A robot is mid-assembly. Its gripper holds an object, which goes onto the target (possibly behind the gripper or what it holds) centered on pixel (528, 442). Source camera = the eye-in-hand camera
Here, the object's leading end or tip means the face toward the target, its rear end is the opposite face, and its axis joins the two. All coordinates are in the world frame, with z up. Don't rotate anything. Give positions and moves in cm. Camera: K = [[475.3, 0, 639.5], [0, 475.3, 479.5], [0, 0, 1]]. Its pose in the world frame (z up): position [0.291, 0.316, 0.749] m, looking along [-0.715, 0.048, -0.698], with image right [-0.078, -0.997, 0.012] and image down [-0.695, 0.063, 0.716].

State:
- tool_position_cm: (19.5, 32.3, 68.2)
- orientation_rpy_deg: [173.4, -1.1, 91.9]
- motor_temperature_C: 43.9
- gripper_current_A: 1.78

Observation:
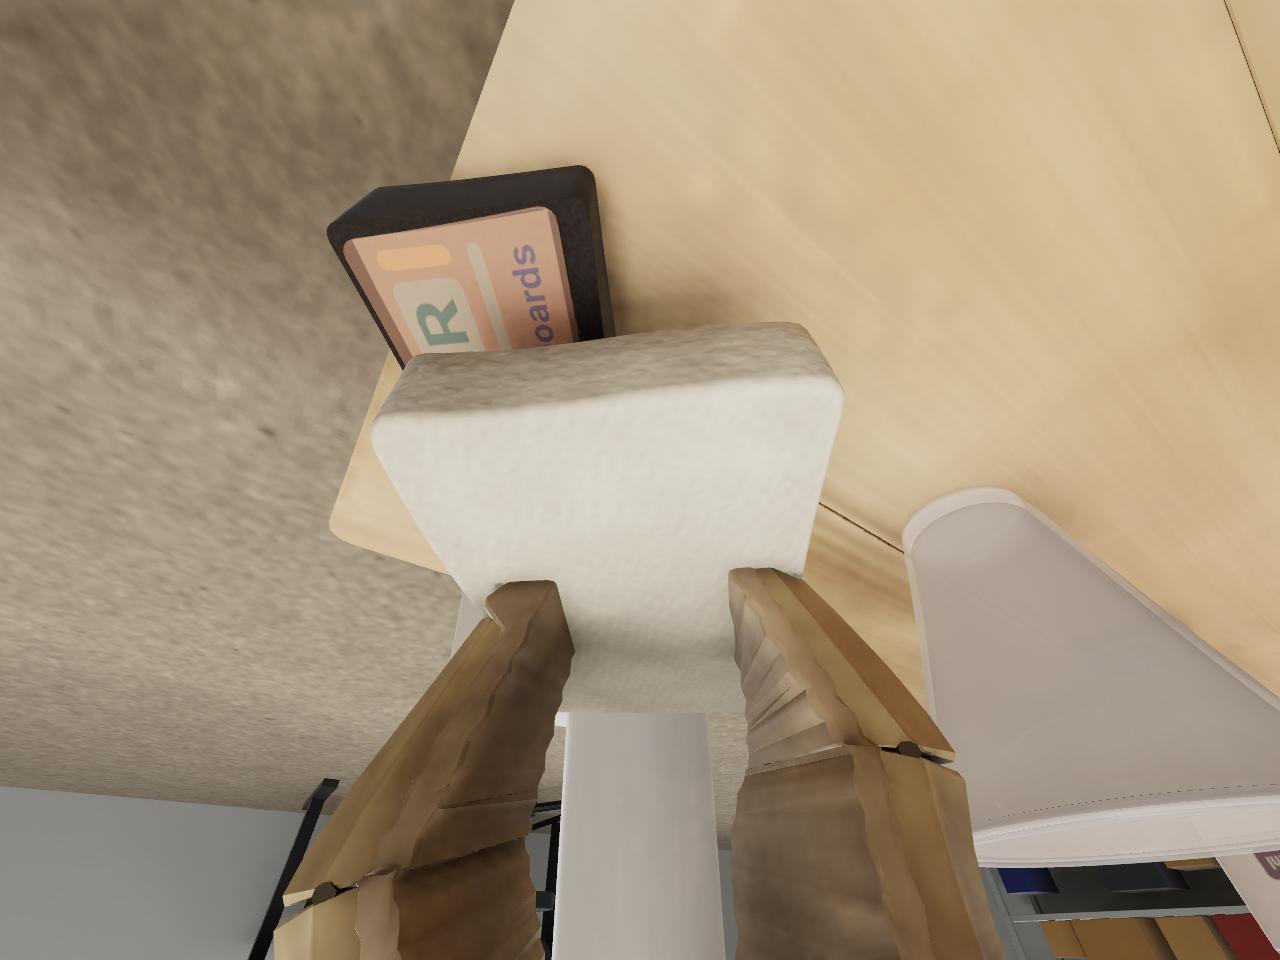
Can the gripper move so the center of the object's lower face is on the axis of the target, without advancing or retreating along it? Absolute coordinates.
(20.0, 35.6, 68.2)

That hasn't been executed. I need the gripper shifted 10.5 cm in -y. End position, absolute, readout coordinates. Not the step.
(19.5, 21.8, 68.2)

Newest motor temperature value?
43.9 C
